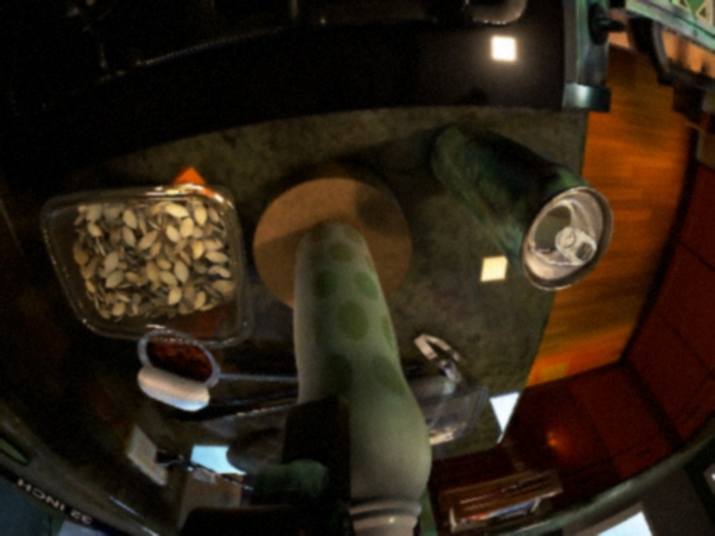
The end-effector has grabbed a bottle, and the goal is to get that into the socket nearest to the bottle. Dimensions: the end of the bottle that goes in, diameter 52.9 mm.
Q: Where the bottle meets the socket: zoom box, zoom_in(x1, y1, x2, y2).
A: zoom_in(170, 176, 530, 536)
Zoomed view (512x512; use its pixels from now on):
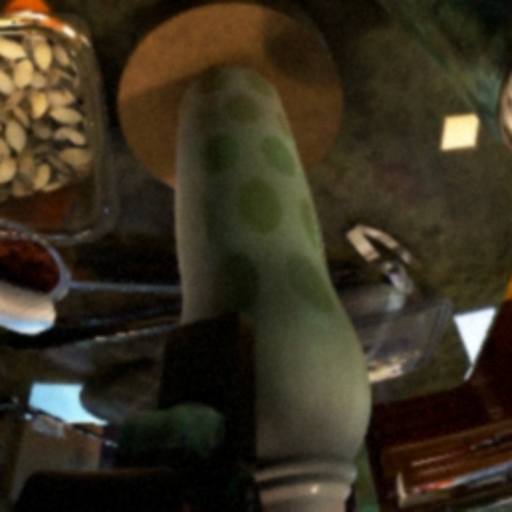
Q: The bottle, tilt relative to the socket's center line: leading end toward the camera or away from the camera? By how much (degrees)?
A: away, 1°
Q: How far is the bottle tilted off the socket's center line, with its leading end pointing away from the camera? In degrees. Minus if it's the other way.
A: 1
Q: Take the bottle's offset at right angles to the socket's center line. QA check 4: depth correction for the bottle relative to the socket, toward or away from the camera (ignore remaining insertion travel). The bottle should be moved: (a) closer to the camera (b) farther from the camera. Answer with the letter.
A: b
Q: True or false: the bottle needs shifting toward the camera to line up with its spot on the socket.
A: False
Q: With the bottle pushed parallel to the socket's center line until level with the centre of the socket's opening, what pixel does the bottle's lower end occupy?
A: (230, 108)
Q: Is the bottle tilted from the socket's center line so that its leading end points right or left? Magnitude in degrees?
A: left, 3°
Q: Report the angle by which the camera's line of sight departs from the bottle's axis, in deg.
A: 29°
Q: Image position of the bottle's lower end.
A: (230, 112)
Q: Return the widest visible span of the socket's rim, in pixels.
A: 102 px
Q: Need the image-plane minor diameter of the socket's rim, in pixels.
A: 88 px
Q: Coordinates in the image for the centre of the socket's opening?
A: (230, 113)
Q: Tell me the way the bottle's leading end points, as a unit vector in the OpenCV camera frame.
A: [-0.13, -0.51, 0.85]
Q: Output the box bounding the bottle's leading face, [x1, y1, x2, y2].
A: [179, 65, 280, 154]
